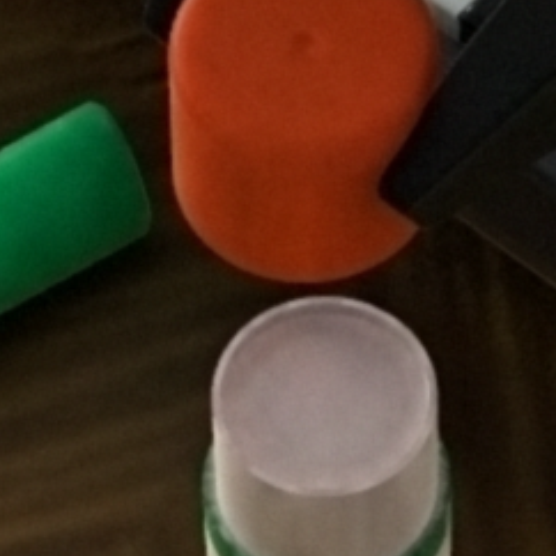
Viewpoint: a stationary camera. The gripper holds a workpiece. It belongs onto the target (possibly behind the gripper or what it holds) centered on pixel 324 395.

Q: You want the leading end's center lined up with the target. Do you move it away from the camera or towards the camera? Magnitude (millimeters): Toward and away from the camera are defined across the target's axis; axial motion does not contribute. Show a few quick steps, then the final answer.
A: Leading end at (306, 167), target at (324, 395)
Gap along the axis ≈ 34.5 mm
Pushed straight on, it lands at (311, 335)
Its miss has a component of 60.2 px away from the camera
Scale that way ≈ 8.71 px/mm
Offset = 60.2 / 8.71 = 6.9 mm
=> 6.9 mm towards
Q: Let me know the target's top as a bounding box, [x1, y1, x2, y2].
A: [211, 296, 437, 496]
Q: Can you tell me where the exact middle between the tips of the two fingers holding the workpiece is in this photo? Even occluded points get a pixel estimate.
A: (288, 133)
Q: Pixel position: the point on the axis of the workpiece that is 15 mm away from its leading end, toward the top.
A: (304, 88)
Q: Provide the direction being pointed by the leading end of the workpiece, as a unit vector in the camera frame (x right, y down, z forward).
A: [0.01, 0.48, 0.88]
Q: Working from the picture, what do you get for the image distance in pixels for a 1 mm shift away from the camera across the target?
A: 8.8
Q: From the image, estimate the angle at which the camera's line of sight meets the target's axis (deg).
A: 28
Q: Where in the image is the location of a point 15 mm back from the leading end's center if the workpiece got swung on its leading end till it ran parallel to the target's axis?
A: (303, 89)
